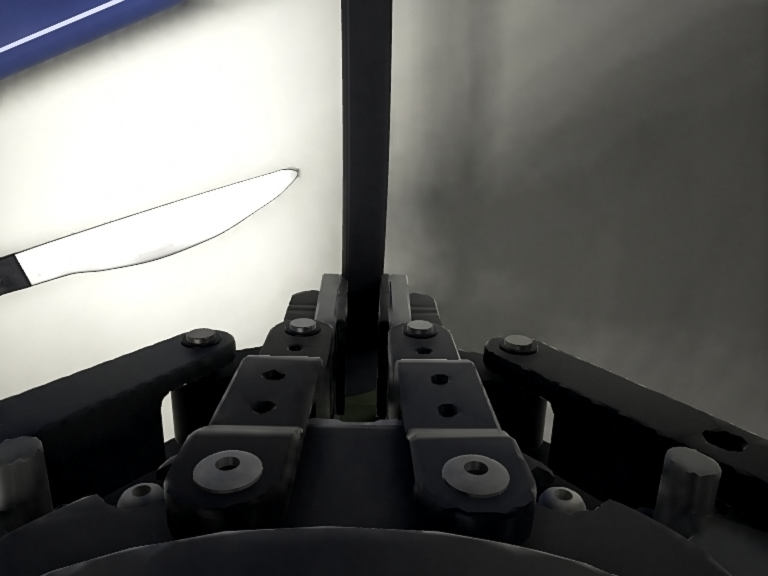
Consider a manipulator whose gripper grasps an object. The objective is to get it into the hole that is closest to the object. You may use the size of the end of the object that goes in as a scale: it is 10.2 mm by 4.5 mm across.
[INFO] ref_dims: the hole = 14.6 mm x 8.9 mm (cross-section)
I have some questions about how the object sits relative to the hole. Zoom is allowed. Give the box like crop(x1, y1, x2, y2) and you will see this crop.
crop(260, 280, 430, 450)
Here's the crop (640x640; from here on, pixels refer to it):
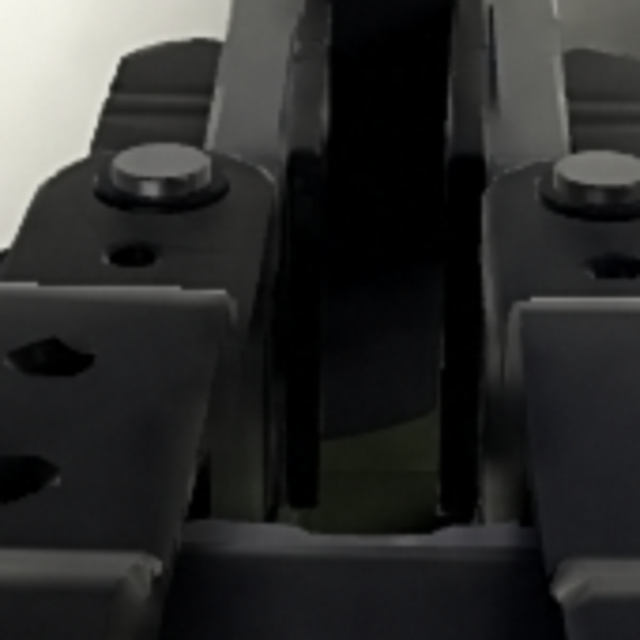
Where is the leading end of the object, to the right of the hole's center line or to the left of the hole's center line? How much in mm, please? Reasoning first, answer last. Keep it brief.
Leading end at (368, 429), hole at (397, 503)
Gap along the axis ≈ 1.6 mm
Pushed straight in, it lands at (368, 449)
Its miss has a component of 29.8 px left
Scale that way ≈ 13.96 px/mm
Offset = 29.8 / 13.96 = 2.1 mm
=> left, 2.1 mm
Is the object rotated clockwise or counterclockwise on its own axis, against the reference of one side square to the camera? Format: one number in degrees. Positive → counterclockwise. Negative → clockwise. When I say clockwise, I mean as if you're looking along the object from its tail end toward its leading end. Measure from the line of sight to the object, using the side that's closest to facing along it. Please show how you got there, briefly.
Across its leading end, its midline runs from (306, 444) to (430, 415)
Square to the camera, that would run from (300, 429) to (437, 430)
So it's rolled about 25° counterclockwise
=> 25
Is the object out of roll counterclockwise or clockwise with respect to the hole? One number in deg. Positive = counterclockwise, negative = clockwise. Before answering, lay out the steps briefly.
Across its leading end, its midline runs from (306, 444) to (430, 415)
Matched to the hole, that would run from (300, 429) to (437, 430)
So it's rolled about 25° counterclockwise
=> 25
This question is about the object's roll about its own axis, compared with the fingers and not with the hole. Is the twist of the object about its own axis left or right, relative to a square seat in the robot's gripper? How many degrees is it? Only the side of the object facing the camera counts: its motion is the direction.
right, 26°
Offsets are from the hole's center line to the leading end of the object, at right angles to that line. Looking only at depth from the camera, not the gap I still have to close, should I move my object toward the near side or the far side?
Toward the near side.
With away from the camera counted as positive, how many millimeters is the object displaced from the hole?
7.3 mm
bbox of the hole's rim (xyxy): [291, 469, 502, 538]
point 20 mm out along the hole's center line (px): (402, 246)
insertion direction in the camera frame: [-0.03, 0.94, 0.35]
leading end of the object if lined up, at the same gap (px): (397, 483)
